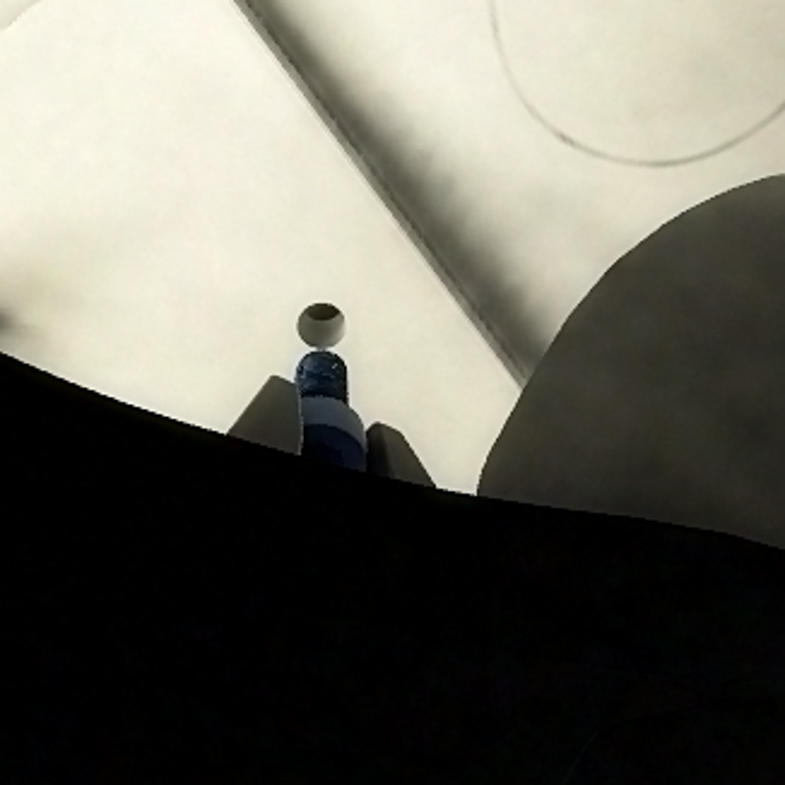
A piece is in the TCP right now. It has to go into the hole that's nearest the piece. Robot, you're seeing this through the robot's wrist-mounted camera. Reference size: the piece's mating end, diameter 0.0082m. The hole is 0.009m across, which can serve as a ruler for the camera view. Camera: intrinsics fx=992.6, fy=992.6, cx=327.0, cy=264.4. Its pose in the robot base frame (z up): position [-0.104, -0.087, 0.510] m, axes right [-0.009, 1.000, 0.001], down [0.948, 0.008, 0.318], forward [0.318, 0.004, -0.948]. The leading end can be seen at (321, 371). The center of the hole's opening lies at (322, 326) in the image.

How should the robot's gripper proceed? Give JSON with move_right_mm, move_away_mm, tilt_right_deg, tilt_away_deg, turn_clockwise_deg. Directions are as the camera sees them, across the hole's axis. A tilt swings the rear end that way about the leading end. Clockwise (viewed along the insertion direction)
{"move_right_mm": 0.0, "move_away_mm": 3.4, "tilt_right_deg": 0, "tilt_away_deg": -1, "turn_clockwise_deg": 0}
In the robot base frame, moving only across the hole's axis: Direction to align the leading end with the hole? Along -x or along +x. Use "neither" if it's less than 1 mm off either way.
+x
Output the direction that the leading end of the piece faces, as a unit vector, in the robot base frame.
[-0.02, 0.01, -1.00]
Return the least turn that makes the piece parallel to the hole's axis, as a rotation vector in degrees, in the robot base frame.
[-1, -1, 0]
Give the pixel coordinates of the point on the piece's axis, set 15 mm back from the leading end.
(320, 417)
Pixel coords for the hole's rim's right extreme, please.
(346, 326)
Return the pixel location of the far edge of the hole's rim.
(321, 348)
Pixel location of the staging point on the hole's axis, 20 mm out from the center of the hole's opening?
(321, 371)
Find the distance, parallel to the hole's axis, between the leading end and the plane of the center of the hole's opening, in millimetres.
27.3 mm
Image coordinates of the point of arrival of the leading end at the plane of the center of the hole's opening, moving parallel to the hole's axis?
(322, 309)
